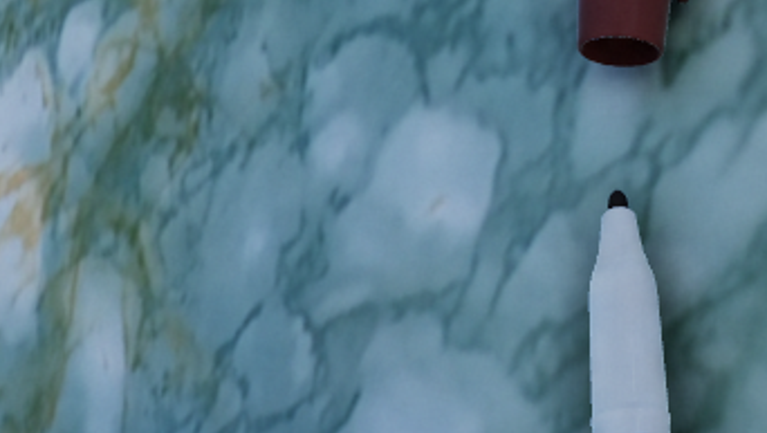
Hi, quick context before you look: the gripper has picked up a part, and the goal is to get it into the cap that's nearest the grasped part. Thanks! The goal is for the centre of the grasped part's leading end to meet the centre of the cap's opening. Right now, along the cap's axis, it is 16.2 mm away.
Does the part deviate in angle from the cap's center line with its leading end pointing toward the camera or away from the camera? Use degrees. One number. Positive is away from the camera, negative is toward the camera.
18

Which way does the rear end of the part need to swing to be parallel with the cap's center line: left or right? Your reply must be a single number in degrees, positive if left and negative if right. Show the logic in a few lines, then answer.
Leading end at [617, 190]
20 mm back along its center line: [625, 340]
If it were straight, that would be at [605, 351]
The difference has a component of 19.2 px right
At about 8.3 px/mm, that's 19.2 / 8.3 = 2.3 mm
Its rear end leans asin(2.3 / 20) = 7° that way, so its leading end points left
Answer: 7

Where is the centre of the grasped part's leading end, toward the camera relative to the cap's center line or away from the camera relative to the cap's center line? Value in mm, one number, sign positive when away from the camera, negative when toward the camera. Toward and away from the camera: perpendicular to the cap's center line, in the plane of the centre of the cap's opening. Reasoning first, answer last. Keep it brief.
Leading end at [617, 190], cap at [620, 52]
Gap along the axis ≈ 16.2 mm
Pushed straight in, it lands at [626, 60]
Its miss has a component of 8.1 px away from the camera
Scale that way ≈ 2.97 px/mm
Offset = 8.1 / 2.97 = 2.7 mm
Answer: 2.7

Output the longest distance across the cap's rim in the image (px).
76

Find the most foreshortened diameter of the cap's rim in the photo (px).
28

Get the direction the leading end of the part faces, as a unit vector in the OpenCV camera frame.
[-0.03, -0.95, 0.32]

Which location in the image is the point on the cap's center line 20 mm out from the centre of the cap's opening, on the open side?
[607, 215]
